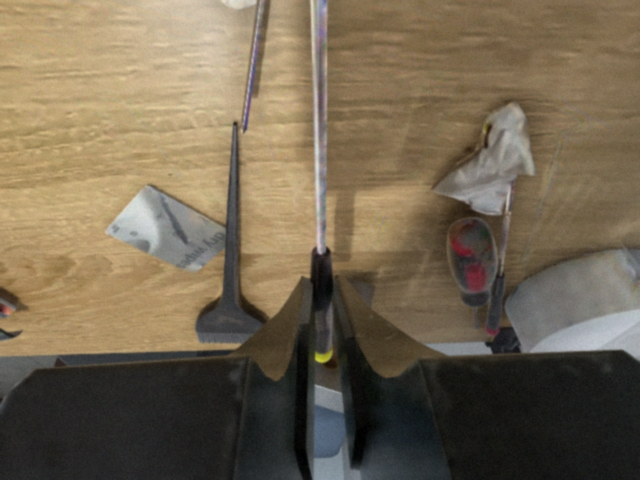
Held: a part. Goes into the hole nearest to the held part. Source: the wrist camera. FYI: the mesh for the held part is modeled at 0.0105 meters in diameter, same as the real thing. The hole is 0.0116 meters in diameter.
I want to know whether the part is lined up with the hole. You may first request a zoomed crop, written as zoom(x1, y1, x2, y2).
zoom(270, 290, 370, 390)
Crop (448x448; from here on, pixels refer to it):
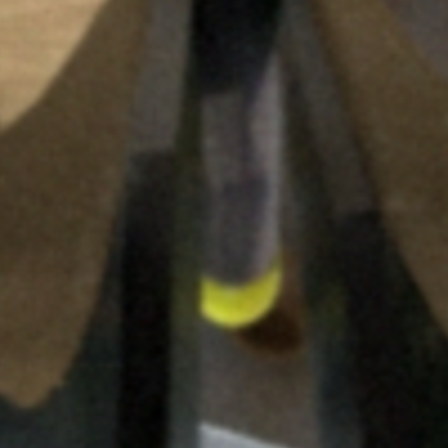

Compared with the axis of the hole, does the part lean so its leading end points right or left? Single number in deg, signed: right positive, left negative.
7

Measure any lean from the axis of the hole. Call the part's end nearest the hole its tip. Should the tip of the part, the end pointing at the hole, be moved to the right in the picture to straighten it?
No

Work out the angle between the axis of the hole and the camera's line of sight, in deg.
23 degrees

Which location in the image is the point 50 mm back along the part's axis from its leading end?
[232, 69]

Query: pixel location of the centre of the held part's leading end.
[233, 286]

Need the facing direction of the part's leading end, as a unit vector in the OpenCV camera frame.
[0.01, 0.64, 0.77]

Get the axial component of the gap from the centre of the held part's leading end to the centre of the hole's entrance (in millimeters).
8.3 mm

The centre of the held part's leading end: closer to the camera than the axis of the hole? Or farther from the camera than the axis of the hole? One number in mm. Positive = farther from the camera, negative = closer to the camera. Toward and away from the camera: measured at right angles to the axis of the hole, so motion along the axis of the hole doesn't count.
-3.4

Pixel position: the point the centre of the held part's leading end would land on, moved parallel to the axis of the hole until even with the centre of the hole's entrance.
[225, 314]

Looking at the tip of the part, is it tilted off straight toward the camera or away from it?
Away

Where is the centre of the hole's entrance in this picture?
[274, 304]

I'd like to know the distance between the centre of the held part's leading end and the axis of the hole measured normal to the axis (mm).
6.1 mm
